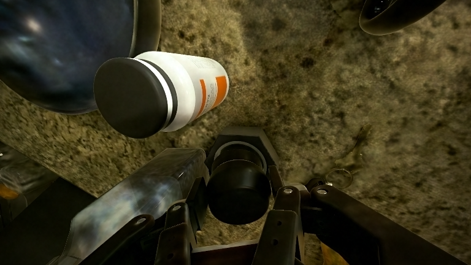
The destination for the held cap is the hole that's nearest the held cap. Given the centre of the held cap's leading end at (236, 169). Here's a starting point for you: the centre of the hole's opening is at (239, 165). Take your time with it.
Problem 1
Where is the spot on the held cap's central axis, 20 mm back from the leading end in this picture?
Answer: (238, 185)

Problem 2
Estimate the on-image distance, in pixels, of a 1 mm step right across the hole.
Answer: 1.0

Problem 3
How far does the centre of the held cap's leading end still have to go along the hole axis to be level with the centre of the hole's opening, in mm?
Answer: 11.8 mm

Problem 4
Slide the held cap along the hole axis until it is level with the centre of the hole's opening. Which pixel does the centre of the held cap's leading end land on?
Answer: (239, 163)

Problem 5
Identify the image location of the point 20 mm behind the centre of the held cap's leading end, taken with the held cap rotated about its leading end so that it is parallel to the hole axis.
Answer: (231, 182)

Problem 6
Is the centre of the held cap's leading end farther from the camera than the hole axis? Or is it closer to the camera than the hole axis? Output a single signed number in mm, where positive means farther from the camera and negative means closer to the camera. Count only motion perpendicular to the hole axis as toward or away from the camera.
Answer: -3.2

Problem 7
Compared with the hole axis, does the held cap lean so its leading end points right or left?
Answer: left

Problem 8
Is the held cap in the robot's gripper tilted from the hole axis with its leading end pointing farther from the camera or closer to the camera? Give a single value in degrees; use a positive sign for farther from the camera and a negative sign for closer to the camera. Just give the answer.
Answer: -4

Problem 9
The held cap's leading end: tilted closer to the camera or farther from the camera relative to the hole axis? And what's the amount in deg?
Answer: 4° closer
